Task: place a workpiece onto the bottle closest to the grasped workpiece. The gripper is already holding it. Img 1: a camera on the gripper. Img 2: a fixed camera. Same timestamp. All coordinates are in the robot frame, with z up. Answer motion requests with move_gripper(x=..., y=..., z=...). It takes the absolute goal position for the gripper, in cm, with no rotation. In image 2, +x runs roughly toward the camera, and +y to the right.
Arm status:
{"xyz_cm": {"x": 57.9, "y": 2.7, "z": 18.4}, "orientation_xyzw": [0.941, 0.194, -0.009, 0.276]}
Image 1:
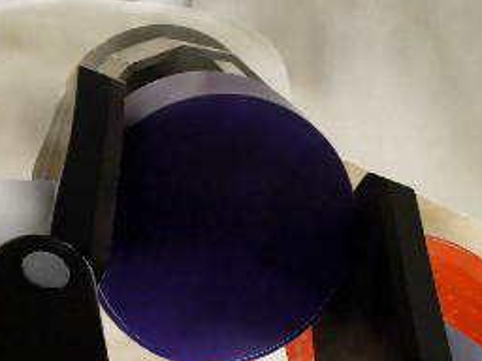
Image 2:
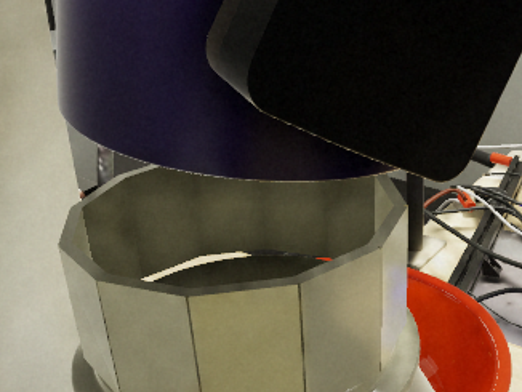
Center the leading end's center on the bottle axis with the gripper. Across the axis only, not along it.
move_gripper(x=58.2, y=2.2, z=18.4)
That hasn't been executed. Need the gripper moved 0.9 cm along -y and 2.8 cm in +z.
move_gripper(x=57.9, y=1.8, z=21.2)
